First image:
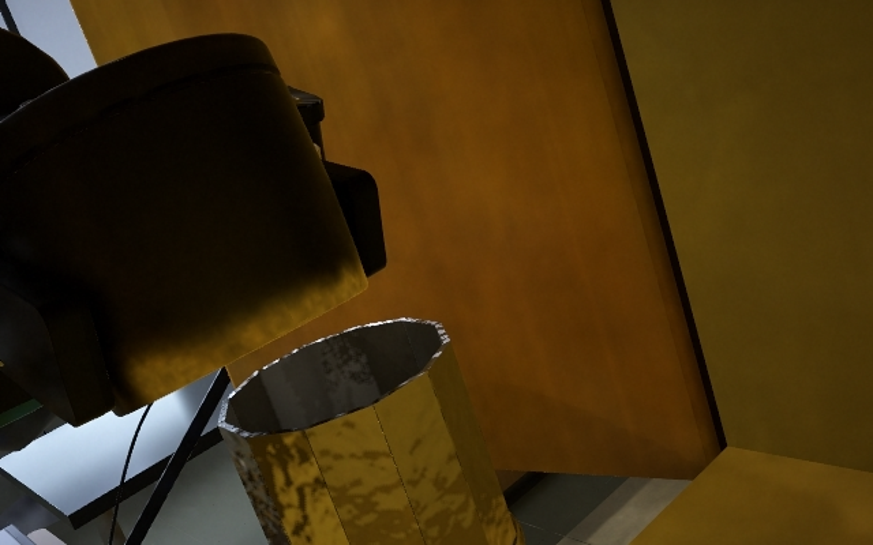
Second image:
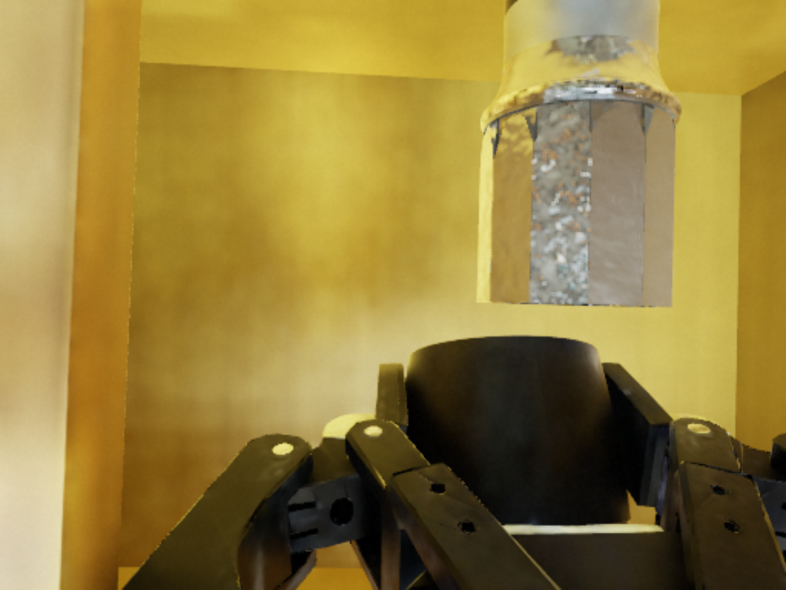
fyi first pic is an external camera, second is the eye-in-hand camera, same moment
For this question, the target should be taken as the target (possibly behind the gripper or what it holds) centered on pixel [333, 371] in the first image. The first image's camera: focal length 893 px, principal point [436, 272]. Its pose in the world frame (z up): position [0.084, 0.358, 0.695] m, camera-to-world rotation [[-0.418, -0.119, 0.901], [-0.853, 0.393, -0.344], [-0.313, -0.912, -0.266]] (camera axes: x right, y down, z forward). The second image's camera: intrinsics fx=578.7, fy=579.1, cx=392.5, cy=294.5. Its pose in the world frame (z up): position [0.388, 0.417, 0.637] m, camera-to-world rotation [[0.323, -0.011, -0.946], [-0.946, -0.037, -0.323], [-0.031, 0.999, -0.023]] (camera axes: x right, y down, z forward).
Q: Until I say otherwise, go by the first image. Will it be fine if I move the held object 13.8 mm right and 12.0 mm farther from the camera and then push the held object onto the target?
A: Not yet. Tilt the held object's tail end 5° right and 14° closer to the camera, pivoting on its leading end. Then make that move, and slide it straight on.
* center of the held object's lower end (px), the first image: [248, 351]
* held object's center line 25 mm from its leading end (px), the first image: [186, 231]
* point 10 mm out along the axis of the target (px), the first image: [316, 327]
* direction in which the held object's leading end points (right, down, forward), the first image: [0.45, 0.89, 0.04]
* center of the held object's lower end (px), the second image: [500, 354]
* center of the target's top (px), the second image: [570, 305]
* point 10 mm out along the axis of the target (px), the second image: [569, 342]
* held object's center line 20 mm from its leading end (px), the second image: [505, 428]
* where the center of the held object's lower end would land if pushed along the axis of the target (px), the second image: [502, 303]
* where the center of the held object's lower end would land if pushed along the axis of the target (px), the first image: [275, 417]
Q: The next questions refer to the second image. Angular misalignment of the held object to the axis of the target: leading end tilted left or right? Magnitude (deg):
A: 6° left
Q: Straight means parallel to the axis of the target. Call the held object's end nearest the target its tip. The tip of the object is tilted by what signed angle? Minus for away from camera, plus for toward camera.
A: -14°
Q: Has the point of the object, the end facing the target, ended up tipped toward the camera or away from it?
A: Away from it
